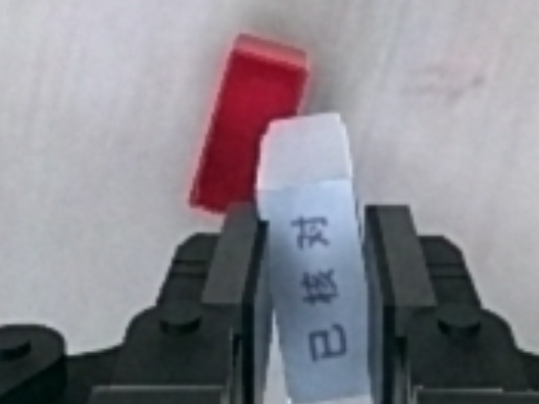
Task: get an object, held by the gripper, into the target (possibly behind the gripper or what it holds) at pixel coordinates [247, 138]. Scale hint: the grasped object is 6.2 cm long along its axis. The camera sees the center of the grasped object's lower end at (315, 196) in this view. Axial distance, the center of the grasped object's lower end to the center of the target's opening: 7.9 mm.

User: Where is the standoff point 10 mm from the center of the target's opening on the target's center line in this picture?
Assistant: (245, 151)
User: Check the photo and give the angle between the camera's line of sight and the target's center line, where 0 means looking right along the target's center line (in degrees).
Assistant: 16
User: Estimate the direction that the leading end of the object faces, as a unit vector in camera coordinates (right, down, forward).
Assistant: [0.00, -0.07, 1.00]
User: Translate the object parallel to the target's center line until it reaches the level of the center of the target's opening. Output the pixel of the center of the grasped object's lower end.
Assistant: (315, 184)
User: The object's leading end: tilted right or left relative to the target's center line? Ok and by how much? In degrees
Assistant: 1 deg right
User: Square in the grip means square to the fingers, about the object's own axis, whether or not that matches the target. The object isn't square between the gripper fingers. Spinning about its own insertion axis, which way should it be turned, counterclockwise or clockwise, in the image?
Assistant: clockwise
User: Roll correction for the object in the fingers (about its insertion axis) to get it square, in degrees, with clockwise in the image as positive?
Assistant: 9°
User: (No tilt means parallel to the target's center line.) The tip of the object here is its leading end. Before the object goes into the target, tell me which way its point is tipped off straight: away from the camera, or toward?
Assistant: Away
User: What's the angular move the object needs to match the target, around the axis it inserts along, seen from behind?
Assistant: 25 degrees clockwise
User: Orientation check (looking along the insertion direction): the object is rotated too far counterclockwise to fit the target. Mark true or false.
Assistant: True
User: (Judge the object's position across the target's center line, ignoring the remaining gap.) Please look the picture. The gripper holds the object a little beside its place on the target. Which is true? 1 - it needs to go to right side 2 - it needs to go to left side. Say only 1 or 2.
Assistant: 2
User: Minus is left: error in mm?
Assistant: 15 mm
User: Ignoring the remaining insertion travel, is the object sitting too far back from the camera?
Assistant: Yes.
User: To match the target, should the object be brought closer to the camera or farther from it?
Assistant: Closer
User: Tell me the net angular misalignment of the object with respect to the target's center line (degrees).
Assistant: 5
